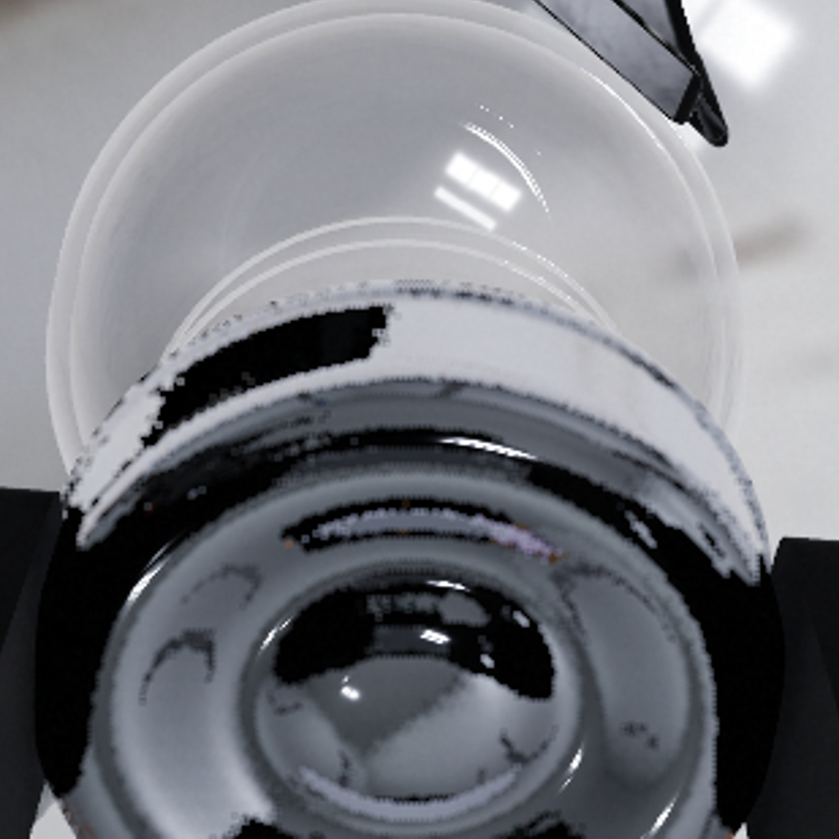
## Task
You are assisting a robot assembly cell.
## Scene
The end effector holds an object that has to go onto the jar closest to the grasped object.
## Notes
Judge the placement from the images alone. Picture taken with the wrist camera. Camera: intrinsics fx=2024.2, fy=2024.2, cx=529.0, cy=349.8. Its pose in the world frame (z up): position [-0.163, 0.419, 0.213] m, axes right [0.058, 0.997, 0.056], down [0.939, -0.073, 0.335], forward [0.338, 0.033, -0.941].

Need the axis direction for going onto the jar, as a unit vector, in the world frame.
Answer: [0.00, 0.00, -1.00]
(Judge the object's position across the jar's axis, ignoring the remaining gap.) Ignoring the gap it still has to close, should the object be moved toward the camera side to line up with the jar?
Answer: No
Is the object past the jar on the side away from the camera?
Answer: No
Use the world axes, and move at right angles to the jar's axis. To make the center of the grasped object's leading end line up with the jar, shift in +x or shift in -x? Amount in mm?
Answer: +x, 7.7 mm
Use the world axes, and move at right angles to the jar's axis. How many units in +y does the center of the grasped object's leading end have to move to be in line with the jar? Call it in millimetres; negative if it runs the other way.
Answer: -1.7
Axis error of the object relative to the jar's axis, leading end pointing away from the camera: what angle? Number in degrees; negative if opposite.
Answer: -7
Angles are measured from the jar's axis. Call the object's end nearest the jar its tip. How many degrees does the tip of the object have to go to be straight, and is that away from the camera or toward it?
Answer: 7°, away from the camera
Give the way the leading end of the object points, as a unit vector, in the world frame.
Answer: [-0.13, 0.01, -0.99]
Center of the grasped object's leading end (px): [411, 603]
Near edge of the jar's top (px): [400, 264]
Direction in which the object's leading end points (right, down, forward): [-0.05, -0.45, 0.89]
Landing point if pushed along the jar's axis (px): [411, 440]
